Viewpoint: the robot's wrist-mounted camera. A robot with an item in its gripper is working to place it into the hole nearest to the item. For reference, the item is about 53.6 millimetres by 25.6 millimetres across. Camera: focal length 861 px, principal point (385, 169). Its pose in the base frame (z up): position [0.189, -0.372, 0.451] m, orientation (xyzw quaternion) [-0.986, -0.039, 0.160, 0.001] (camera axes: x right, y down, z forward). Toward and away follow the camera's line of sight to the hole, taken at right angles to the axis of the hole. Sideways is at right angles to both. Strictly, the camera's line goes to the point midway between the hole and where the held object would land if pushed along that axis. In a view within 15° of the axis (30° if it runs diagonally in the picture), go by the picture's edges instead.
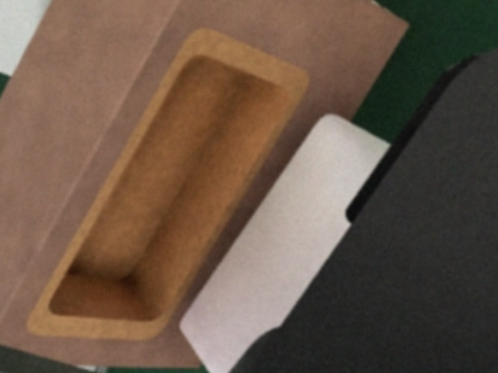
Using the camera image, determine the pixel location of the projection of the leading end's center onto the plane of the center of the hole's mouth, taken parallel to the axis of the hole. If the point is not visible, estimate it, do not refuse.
(277, 223)
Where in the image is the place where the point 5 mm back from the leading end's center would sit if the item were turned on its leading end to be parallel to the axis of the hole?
(305, 251)
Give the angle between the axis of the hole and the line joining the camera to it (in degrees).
46°
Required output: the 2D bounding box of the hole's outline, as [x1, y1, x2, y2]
[41, 49, 296, 322]
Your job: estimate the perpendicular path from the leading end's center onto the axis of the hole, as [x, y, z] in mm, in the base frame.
[-8.5, 4.8, 26.8]
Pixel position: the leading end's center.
(291, 237)
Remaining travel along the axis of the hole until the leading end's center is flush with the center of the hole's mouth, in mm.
5 mm
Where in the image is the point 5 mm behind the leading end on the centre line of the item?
(304, 250)
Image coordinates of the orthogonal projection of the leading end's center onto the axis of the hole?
(188, 214)
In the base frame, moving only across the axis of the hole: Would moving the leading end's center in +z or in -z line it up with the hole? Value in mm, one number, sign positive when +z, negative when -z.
27
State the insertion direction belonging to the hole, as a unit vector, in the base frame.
[-0.82, 0.46, -0.34]
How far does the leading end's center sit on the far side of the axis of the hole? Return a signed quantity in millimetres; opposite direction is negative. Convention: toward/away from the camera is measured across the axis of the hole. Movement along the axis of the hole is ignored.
26
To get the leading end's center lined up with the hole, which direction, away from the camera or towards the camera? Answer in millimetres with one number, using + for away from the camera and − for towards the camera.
-26
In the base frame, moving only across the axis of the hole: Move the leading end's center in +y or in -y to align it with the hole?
+y
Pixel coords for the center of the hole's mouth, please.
(173, 199)
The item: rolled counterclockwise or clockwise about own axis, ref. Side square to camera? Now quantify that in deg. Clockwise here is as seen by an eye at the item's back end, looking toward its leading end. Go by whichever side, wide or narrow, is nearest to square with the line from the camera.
Counterclockwise, 20°
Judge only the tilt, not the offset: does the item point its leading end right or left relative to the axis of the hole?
Right
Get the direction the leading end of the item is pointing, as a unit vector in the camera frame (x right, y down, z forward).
[-0.57, -0.51, 0.65]
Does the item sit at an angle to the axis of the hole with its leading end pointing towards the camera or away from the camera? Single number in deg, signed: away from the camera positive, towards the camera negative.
5
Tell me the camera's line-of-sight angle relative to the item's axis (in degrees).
48°
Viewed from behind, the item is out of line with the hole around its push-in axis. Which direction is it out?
Clockwise
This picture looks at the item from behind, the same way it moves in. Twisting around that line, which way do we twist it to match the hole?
Counterclockwise.
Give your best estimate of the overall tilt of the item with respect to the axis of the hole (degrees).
5°
